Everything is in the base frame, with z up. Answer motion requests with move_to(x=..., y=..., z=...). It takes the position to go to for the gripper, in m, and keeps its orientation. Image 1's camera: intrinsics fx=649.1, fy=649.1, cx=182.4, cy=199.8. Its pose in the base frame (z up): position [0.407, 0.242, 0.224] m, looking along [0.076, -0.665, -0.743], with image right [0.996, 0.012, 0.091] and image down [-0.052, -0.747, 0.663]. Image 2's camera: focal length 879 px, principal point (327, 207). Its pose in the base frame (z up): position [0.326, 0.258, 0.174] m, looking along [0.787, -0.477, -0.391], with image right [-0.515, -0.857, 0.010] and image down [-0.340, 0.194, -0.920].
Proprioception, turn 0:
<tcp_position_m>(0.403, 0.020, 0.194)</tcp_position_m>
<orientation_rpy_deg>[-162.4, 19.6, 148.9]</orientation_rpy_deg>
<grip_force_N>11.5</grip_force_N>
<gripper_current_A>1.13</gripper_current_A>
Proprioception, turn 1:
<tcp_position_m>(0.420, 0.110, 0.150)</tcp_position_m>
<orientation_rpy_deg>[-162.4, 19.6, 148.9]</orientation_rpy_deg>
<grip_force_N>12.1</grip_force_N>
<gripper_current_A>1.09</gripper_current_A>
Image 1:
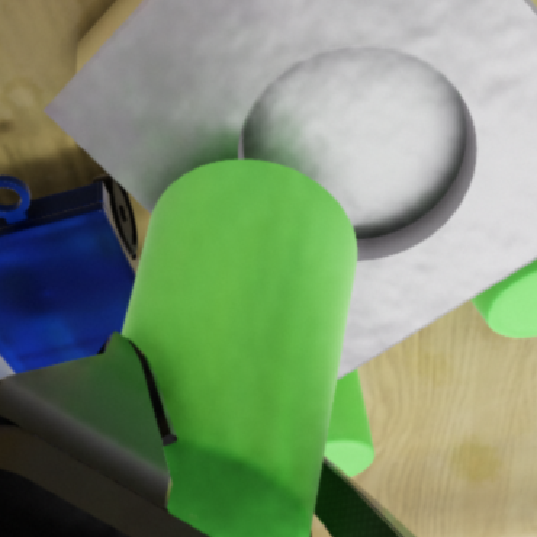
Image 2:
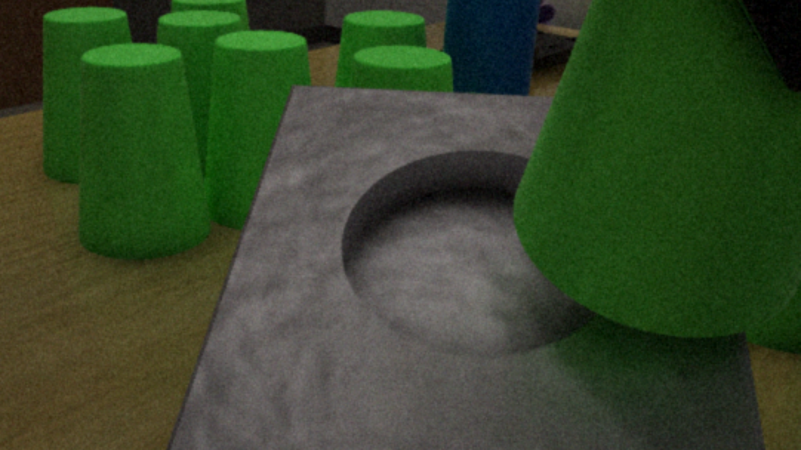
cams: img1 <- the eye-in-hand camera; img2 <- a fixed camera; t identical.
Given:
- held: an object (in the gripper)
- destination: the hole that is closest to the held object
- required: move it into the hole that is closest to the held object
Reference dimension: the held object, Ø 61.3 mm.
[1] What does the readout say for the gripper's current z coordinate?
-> 0.150 m
